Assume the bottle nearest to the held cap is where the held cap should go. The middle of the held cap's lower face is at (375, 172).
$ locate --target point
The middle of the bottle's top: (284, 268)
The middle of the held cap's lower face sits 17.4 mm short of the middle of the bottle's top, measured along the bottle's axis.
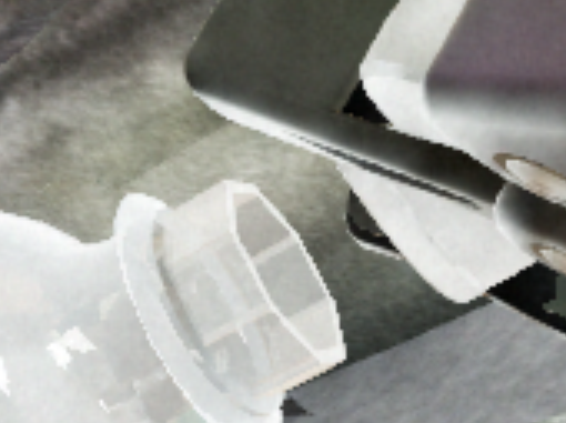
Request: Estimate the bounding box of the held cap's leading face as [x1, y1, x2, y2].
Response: [286, 50, 466, 304]
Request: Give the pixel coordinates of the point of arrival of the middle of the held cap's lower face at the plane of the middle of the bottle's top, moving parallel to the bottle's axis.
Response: (230, 255)
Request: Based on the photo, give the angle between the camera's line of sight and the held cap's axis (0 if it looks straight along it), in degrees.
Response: 80
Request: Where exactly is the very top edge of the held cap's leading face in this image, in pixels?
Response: (291, 50)
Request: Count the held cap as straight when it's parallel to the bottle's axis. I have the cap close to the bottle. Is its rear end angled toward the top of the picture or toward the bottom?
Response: Top
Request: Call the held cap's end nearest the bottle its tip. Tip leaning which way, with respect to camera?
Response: Toward the camera.
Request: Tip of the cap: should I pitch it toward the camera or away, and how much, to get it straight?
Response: Away, 2°
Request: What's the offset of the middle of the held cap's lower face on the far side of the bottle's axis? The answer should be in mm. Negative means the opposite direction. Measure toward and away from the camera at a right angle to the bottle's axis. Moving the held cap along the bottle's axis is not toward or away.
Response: -14
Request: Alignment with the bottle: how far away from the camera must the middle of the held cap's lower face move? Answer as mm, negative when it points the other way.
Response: 14
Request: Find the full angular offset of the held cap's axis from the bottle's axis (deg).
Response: 3
